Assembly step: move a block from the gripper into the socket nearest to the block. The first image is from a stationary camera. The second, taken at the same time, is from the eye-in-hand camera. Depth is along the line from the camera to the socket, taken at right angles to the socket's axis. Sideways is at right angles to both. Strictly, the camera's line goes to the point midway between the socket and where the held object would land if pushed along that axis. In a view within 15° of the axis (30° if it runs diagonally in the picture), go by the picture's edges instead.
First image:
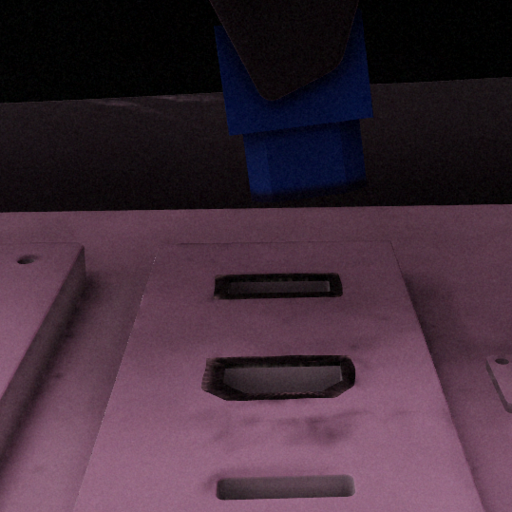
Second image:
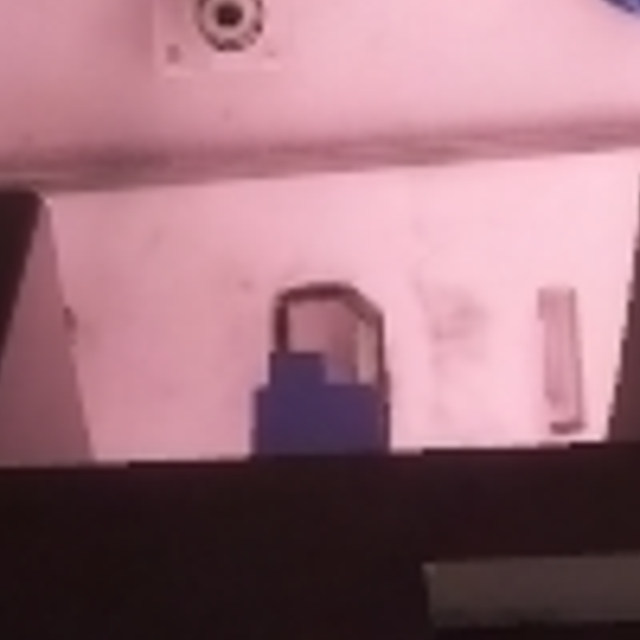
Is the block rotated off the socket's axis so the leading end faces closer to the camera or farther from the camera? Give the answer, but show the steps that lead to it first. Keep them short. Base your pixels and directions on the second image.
Leading end at (315, 437)
10 mm back along its center line: (319, 491)
If it were straight, that would be at (331, 477)
The difference has a component of 6.8 px farther from the camera
At about 10.93 px/mm, that's 6.8 / 10.93 = 0.6 mm
Its rear end leans asin(0.6 / 10) = 3° that way, so its leading end points closer to the camera
Final answer: Closer

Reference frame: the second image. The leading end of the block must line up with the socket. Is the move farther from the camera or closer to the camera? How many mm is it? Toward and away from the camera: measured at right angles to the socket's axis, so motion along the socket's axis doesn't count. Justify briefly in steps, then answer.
The second image: leading end at (315, 437), socket at (332, 381)
The first image: leading end at (309, 192), socket at (283, 377)
Let g be the gap along the axis, d the offset away from the second image's camera, and s the offset to the right in the second image
s ≈ -4.1 mm
In the second image it looks 3.7 mm out along the axis: 0.35 g + 0.94 d + 0.03 s = 3.7
In the first image it looks 27.4 mm out along the axis: 0.89 g - 0.17 d - 0.43 s = 27.4
Solving: g = 27.6 mm, d = -6.2 mm
Final answer: 6.2 mm farther

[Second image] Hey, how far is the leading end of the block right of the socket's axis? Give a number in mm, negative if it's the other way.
-4.1

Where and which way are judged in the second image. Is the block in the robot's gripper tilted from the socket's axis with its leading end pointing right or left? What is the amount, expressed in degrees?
9 degrees right

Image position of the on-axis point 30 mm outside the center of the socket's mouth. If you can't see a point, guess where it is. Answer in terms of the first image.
(280, 189)

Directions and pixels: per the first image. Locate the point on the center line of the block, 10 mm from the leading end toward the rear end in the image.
(300, 127)

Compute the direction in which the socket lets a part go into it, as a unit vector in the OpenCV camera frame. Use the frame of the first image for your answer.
[0.00, 0.96, 0.27]

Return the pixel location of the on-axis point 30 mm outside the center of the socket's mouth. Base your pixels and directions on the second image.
(381, 486)

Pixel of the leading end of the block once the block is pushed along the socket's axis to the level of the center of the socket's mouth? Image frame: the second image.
(280, 347)

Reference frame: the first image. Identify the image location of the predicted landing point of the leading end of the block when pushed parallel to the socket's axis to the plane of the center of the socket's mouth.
(310, 358)
